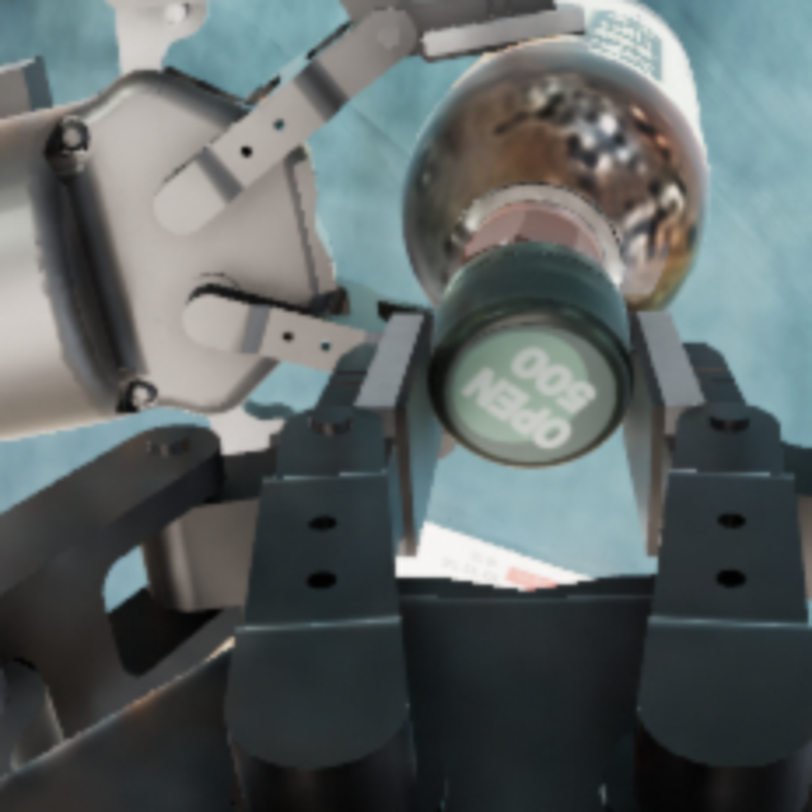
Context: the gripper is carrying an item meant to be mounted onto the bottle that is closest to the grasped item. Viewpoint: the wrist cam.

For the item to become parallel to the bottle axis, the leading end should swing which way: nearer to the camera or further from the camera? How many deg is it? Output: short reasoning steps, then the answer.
If it were straight, the item would be seen about 24° from end-on
It's seen about 32° from end-on
Its back end leans 32 - 24 = 8° further from the camera, so its leading end points nearer to the camera
Answer: 8° further
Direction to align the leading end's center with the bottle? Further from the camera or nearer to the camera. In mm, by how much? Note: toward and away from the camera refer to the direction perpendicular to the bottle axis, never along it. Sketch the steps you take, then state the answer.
Leading end at [532, 323], bottle at [523, 306]
Gap along the axis ≈ 7.0 mm
Pushed straight on, it lands at [536, 306]
Its miss has a component of 4.1 px nearer to the camera
Scale that way ≈ 5.65 px/mm
Offset = 4.1 / 5.65 = 0.7 mm
Answer: 0.7 mm further
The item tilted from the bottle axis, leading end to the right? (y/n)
No
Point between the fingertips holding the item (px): [531, 388]
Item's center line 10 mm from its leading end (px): [531, 360]
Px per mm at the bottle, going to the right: 6.2
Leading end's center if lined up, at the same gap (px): [517, 324]
